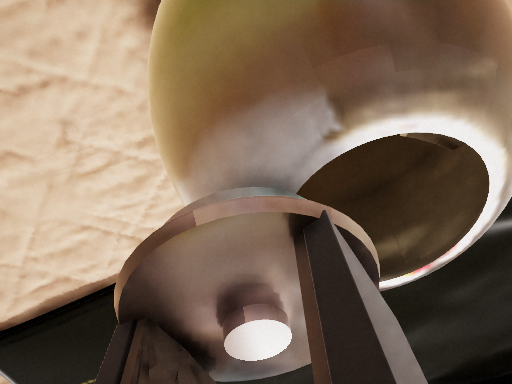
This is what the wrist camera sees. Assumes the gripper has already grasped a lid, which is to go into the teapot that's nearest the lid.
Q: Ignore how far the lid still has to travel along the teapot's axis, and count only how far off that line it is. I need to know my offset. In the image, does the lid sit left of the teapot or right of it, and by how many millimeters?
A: Left of it, 27 mm
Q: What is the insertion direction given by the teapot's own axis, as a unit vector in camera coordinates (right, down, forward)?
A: [-0.16, -0.67, 0.73]
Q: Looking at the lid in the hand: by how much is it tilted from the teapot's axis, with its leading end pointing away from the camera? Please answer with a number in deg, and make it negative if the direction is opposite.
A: 3
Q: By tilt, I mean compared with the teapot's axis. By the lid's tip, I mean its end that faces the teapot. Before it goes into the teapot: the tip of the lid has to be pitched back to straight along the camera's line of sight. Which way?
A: Toward the lens
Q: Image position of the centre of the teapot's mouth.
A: (385, 219)
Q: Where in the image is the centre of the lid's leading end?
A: (244, 261)
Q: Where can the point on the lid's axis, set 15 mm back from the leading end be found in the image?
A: (256, 328)
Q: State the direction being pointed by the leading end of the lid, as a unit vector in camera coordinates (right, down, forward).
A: [-0.15, -0.63, 0.76]
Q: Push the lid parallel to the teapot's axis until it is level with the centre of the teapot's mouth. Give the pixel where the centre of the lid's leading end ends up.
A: (243, 256)
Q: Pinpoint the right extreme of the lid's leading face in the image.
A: (334, 231)
